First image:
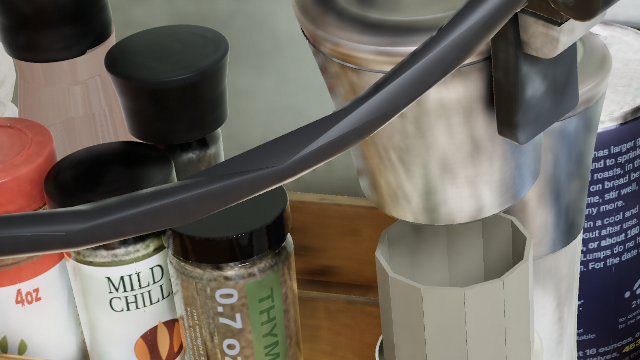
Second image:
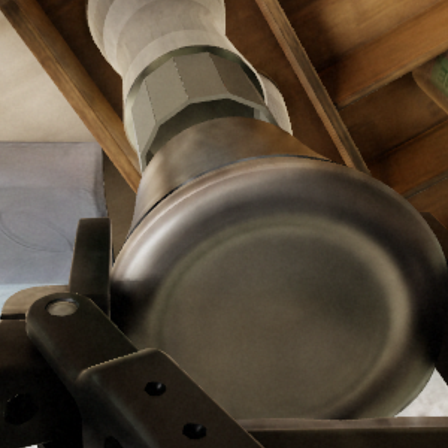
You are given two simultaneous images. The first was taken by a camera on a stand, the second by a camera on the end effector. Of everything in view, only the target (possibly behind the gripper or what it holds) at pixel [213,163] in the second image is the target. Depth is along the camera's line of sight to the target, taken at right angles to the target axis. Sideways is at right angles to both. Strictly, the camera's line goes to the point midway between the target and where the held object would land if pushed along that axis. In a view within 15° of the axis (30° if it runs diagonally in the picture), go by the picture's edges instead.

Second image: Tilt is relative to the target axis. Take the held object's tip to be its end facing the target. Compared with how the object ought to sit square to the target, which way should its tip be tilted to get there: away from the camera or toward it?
Toward it
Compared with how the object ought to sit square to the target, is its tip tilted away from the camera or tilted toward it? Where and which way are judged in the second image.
Away from the camera
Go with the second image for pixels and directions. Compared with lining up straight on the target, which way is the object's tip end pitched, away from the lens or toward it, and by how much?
Away from the lens, 8°
